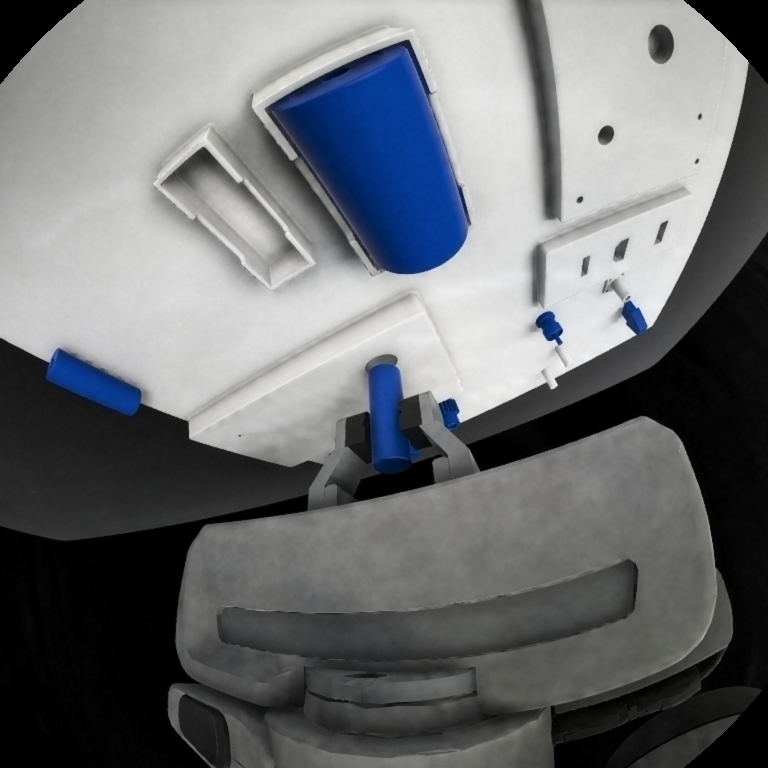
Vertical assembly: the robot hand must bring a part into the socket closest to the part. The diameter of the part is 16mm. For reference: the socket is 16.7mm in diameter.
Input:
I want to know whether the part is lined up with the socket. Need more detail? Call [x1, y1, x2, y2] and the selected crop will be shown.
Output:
[310, 350, 470, 510]
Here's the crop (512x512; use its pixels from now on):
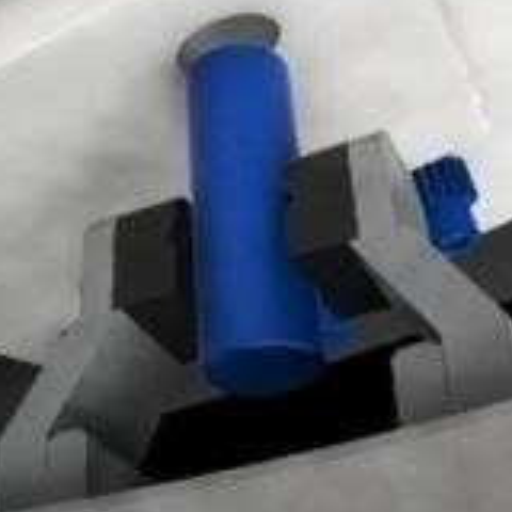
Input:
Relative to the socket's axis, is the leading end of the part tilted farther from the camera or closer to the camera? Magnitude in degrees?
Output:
12° farther
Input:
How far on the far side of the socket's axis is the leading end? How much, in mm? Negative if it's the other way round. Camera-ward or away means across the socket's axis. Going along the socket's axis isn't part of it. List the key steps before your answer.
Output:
Leading end at (236, 77), socket at (228, 47)
Gap along the axis ≈ 5.8 mm
Pushed straight in, it lands at (226, 46)
Its miss has a component of 1.4 px closer to the camera
Scale that way ≈ 3.29 px/mm
Offset = 1.4 / 3.29 = 0.4 mm
Final answer: -0.4
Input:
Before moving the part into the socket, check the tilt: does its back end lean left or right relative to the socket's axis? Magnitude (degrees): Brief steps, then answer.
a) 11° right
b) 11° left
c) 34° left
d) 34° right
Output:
Leading end at (236, 77)
30 mm back along its center line: (252, 245)
If it were straight, that would be at (298, 253)
The difference has a component of 40.3 px left
At about 7.23 px/mm, that's 40.3 / 7.23 = 5.6 mm
Its back end leans asin(5.6 / 30) = 11° that way, so its leading end points right
Final answer: b
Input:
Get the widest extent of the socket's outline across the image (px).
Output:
108
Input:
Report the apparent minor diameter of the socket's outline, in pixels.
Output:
55
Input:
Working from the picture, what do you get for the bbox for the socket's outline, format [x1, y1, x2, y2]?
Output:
[176, 14, 279, 77]
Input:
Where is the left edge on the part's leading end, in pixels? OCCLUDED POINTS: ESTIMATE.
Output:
(186, 87)
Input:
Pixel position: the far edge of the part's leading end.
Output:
(246, 109)
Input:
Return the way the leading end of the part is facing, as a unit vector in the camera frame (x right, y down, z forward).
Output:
[-0.07, -0.78, 0.63]
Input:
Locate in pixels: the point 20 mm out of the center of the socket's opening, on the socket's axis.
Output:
(267, 157)
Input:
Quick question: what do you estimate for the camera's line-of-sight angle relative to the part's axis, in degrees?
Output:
50
